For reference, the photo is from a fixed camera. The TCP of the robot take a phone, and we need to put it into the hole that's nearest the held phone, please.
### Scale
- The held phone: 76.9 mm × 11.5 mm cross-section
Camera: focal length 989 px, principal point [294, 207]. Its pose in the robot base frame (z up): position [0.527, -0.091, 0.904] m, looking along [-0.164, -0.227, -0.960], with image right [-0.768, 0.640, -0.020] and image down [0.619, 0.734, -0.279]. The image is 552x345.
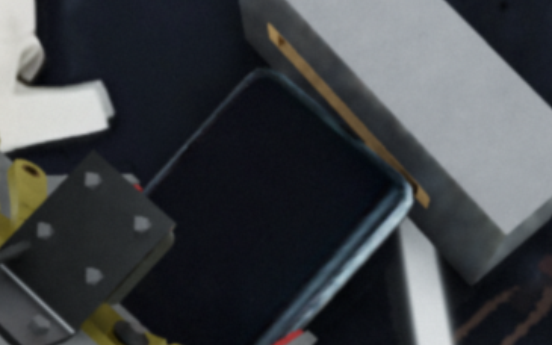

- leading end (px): [342, 126]
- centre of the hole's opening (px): [346, 113]
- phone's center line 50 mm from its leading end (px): [248, 228]
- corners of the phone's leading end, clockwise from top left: [270, 63], [415, 183], [414, 191], [273, 73]
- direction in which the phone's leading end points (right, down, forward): [0.67, -0.74, 0.11]
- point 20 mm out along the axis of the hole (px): [303, 147]
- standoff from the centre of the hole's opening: 4.6 mm
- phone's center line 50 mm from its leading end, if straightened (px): [234, 212]
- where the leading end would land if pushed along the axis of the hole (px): [351, 119]
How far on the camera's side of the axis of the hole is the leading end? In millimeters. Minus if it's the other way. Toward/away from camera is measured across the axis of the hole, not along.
2.0
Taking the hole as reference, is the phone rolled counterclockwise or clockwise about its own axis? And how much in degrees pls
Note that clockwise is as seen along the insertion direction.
clockwise, 1°
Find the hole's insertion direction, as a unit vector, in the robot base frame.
[-1.00, 0.00, 0.00]
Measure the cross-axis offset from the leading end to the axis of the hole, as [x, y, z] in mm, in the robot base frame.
[0.0, -3.2, -1.1]
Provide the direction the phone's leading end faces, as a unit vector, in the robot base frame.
[-0.99, -0.14, 0.09]
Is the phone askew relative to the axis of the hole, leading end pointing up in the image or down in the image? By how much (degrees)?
up, 9°
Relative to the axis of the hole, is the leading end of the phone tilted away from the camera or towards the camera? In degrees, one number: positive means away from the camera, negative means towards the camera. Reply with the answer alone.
-3
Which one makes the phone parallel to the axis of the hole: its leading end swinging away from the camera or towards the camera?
away
